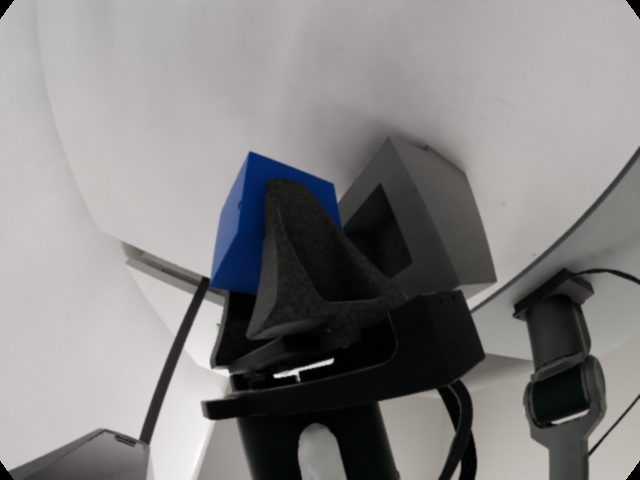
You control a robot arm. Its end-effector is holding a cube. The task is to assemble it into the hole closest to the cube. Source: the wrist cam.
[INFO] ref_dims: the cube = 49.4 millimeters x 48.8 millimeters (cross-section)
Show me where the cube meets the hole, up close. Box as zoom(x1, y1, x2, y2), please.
zoom(200, 40, 510, 350)
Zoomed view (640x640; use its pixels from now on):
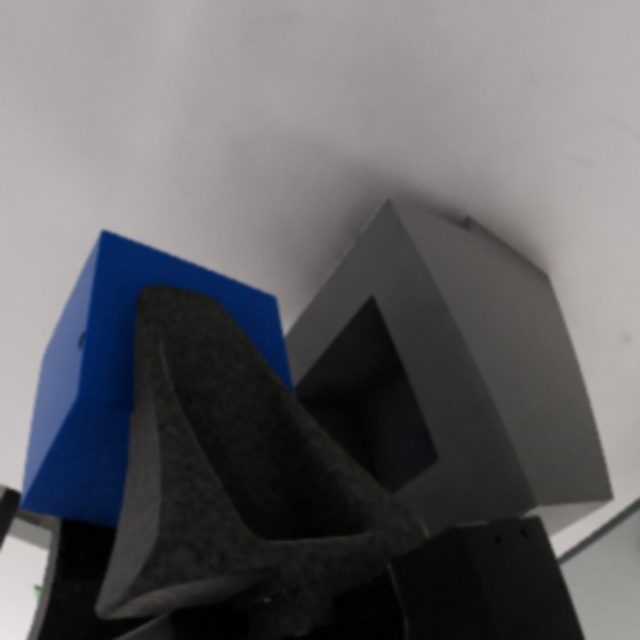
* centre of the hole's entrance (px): [349, 422]
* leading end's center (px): [238, 422]
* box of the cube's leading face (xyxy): [192, 297, 308, 543]
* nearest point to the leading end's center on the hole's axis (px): [251, 413]
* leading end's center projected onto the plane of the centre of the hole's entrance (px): [333, 429]

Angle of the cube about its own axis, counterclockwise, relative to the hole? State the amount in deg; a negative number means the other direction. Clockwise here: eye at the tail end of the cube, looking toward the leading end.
1

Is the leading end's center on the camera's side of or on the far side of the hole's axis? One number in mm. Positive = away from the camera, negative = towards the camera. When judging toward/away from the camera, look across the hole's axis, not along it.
7

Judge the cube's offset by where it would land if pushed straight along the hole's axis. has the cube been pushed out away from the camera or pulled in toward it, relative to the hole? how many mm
pushed out away from the camera, 7 mm

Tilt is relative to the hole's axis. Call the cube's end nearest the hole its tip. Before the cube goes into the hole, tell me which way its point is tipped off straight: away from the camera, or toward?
Away

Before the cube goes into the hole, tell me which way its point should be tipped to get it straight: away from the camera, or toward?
Toward

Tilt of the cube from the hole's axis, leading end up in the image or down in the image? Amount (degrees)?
down, 10°

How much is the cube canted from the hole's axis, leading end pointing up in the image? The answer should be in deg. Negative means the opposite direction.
-10
